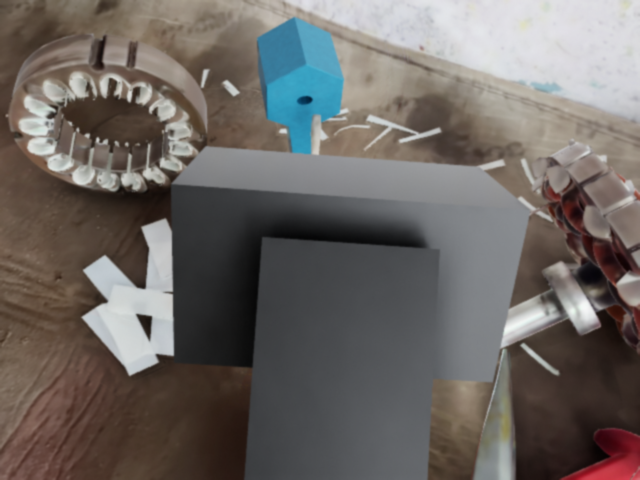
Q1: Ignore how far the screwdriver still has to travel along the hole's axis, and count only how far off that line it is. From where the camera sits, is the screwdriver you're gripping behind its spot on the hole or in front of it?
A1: Behind
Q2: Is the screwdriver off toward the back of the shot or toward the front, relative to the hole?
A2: Toward the back
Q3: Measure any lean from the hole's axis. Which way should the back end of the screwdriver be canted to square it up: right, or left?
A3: It should be canted right.
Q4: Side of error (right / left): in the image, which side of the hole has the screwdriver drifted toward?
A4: Right
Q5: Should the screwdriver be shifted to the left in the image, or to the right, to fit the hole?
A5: It should be shifted to the left.
